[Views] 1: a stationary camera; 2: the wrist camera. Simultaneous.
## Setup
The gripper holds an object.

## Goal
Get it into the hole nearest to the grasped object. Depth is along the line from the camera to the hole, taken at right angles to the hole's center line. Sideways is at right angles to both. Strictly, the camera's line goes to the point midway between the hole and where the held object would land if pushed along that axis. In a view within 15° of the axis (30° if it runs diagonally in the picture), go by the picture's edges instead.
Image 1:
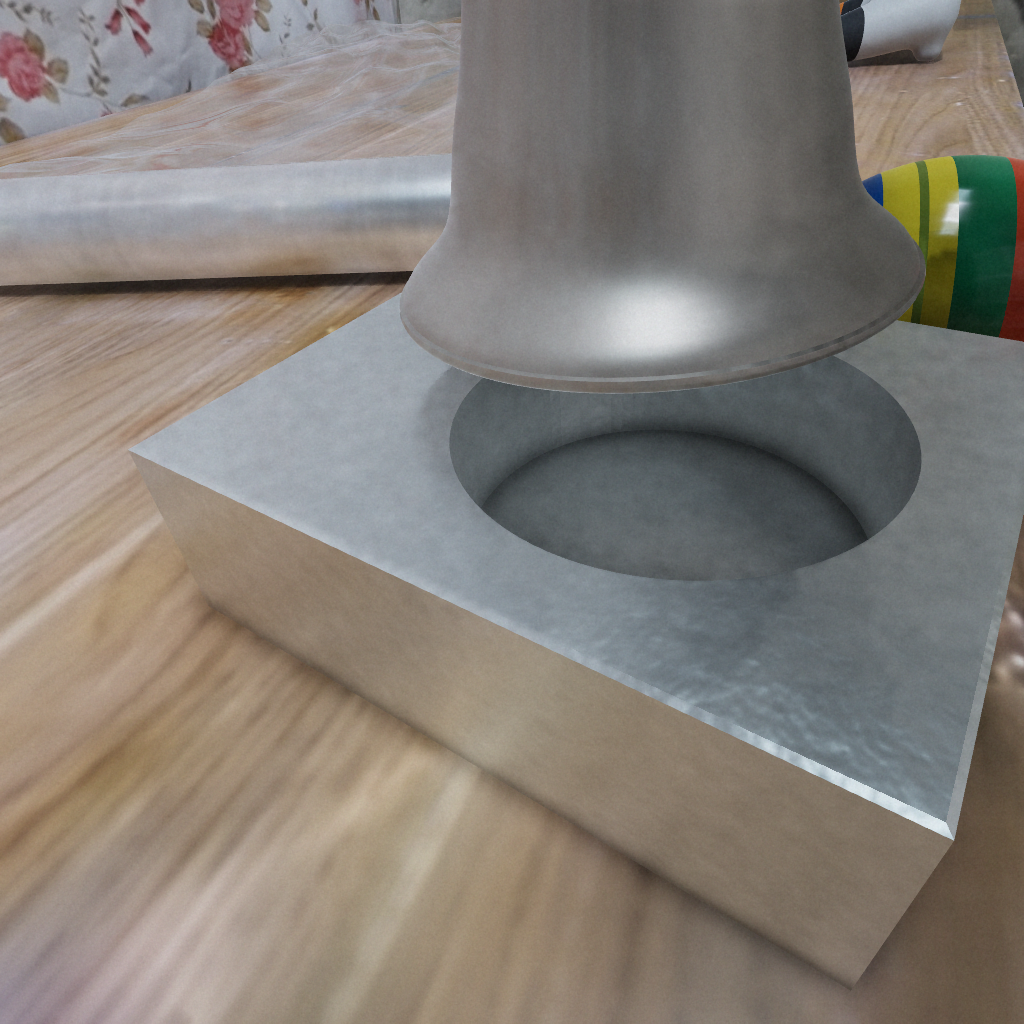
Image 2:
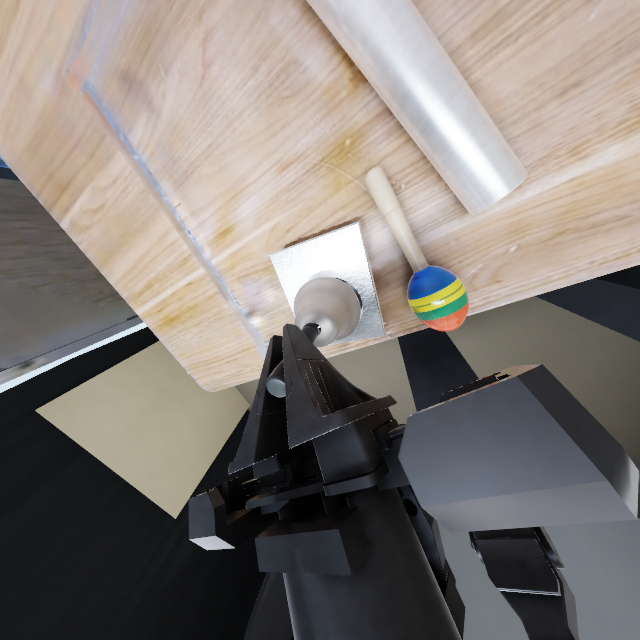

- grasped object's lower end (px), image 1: [644, 275]
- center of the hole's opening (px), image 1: [671, 420]
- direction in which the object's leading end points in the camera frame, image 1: [0.14, 0.78, 0.61]
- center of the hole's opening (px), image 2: [331, 308]
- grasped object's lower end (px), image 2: [326, 310]
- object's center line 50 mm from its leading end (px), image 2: [314, 329]
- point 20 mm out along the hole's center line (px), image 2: [328, 314]
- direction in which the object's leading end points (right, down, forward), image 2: [0.25, -0.37, 0.89]
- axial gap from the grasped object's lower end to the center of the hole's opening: 24.2 mm
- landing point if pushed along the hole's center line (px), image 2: [329, 303]
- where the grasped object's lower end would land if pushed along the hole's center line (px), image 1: [638, 409]
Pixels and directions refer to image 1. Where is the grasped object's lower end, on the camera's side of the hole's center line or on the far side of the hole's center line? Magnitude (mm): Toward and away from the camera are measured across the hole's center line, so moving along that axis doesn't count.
far side, 3.2 mm
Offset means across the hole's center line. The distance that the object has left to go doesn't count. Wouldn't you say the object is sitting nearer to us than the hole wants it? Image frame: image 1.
No
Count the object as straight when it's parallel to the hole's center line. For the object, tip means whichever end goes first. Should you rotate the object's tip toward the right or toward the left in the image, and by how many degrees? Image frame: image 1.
Toward the left, 3.7°
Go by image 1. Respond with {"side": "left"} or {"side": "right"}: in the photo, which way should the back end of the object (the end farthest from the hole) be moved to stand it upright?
{"side": "right"}
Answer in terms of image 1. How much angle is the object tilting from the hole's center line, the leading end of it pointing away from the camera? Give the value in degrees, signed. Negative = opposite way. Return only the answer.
-1.1
